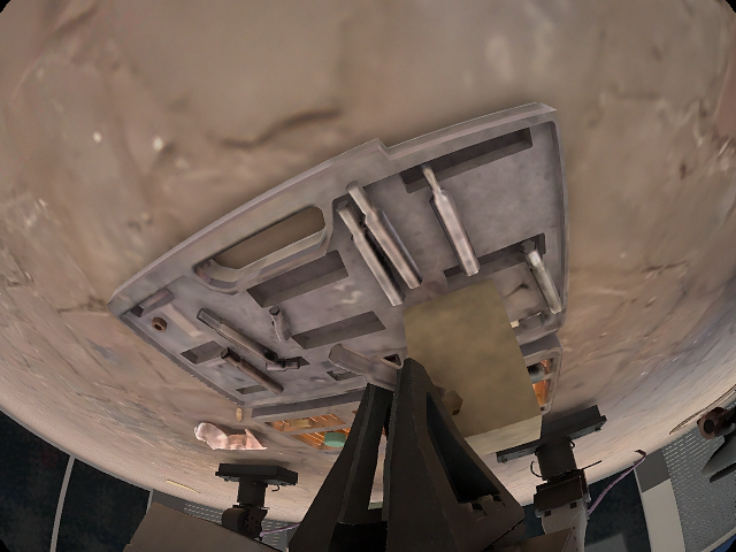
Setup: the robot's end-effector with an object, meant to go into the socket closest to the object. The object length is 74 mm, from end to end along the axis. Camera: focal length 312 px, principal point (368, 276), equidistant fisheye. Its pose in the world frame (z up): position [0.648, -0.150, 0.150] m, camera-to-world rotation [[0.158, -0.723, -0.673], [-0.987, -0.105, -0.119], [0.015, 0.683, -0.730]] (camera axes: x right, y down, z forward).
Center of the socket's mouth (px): (449, 403)
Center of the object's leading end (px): (437, 394)
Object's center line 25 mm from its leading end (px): (411, 384)
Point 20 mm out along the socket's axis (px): (438, 389)
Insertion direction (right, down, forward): [0.45, 0.65, 0.62]
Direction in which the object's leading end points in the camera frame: [0.64, 0.46, 0.62]
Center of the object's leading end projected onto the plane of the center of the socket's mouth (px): (439, 396)
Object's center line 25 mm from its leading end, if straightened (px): (422, 374)
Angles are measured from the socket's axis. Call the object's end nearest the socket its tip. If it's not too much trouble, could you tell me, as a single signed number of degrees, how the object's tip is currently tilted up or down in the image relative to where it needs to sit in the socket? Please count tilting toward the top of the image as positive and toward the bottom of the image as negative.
+7°
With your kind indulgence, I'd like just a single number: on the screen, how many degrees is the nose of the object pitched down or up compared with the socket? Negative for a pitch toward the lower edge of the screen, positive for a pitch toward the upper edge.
+7°
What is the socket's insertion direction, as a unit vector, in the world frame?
[-0.81, -0.58, 0.00]
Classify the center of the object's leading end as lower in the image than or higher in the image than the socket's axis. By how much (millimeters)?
5.6 mm higher
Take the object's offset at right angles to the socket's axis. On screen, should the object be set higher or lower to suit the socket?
lower
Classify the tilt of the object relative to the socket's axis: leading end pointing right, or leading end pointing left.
Right
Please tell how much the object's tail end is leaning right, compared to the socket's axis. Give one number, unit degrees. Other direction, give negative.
-13
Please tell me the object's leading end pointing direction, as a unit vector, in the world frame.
[-0.65, -0.75, -0.12]
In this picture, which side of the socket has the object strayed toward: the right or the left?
It has strayed toward the left.
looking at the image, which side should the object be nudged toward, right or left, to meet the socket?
right
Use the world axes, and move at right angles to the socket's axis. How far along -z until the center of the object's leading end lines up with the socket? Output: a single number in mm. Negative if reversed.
-5.7
